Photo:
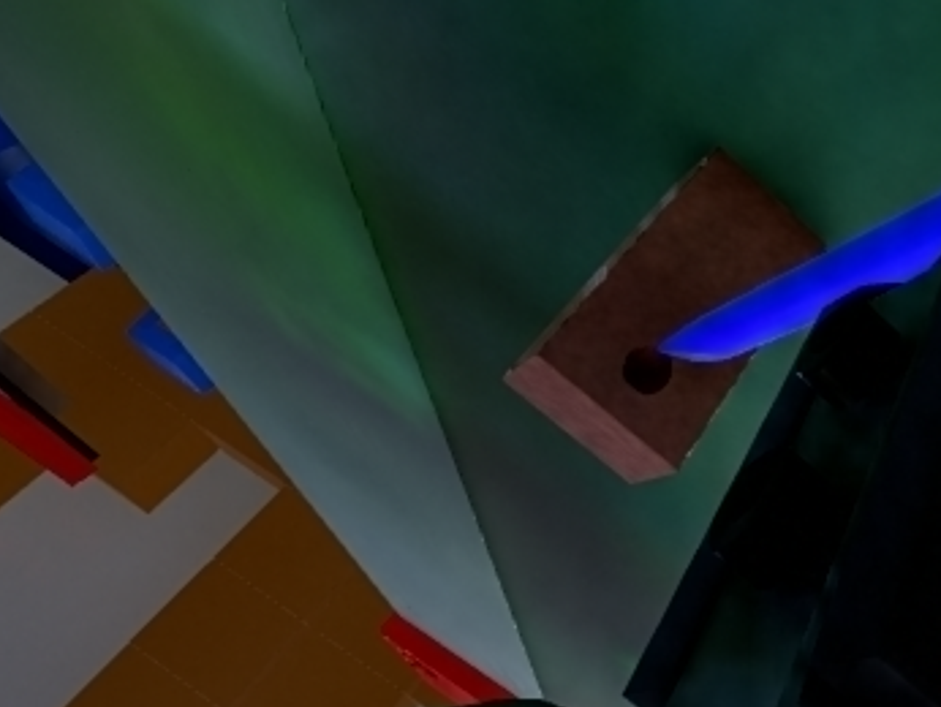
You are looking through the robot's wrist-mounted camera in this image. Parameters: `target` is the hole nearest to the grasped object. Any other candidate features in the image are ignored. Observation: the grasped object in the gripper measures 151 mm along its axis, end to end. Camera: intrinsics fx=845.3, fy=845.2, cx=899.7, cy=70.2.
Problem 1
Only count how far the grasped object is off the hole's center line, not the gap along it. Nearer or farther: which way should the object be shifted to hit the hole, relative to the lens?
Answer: Nearer

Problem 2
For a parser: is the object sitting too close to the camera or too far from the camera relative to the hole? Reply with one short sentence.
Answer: It is too far from the camera.

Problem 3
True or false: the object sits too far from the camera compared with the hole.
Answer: True
